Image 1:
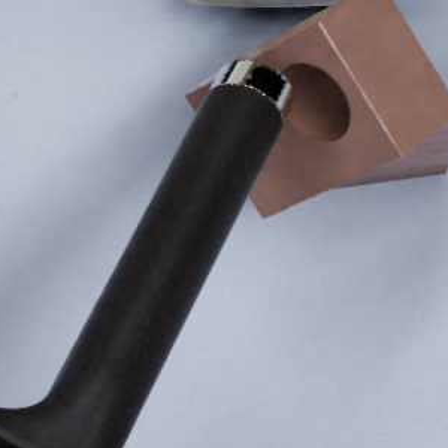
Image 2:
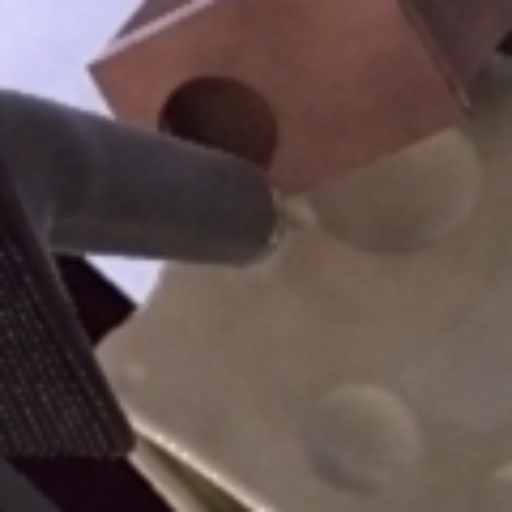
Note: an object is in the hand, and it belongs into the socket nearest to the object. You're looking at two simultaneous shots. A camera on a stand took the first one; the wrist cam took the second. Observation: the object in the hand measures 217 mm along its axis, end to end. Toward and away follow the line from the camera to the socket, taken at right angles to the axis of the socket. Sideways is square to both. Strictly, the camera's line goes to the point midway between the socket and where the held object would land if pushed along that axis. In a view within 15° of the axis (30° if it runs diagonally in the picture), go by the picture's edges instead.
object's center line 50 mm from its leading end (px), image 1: (178, 244)
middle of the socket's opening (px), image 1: (313, 102)

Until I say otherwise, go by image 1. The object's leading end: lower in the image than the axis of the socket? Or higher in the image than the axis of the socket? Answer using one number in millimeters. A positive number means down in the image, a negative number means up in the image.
-11

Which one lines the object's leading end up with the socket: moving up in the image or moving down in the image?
down

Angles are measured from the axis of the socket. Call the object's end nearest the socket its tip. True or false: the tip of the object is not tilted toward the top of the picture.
False

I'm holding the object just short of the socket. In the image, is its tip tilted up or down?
Up
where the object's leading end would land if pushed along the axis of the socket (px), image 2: (241, 192)
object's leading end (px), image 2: (235, 213)
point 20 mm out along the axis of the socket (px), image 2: (205, 158)
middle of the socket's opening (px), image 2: (217, 131)
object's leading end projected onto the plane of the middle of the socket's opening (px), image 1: (292, 59)

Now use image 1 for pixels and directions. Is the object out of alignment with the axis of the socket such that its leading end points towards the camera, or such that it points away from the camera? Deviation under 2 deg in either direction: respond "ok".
ok
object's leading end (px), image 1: (258, 84)
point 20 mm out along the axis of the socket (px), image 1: (262, 141)

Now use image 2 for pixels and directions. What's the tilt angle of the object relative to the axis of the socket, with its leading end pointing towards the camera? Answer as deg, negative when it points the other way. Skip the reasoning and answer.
-12

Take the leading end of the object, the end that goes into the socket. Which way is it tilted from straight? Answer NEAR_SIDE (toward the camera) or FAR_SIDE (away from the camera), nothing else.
FAR_SIDE
